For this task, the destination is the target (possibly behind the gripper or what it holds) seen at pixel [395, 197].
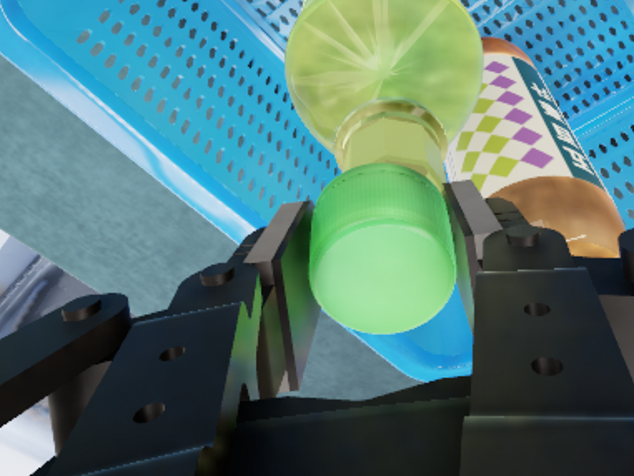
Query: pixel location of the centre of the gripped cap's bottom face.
(380, 221)
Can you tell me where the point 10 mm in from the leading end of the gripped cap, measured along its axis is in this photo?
(381, 251)
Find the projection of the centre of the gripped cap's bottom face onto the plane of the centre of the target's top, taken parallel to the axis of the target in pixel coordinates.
(379, 200)
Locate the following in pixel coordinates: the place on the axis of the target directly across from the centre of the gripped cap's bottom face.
(396, 217)
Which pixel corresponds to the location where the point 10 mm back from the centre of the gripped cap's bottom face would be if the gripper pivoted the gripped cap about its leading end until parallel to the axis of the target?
(381, 256)
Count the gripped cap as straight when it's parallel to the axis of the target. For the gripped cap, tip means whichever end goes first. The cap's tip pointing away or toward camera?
away
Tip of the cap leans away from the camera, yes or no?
Yes
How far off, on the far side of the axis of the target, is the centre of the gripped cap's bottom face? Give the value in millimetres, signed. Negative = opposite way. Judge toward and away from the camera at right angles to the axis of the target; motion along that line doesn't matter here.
1
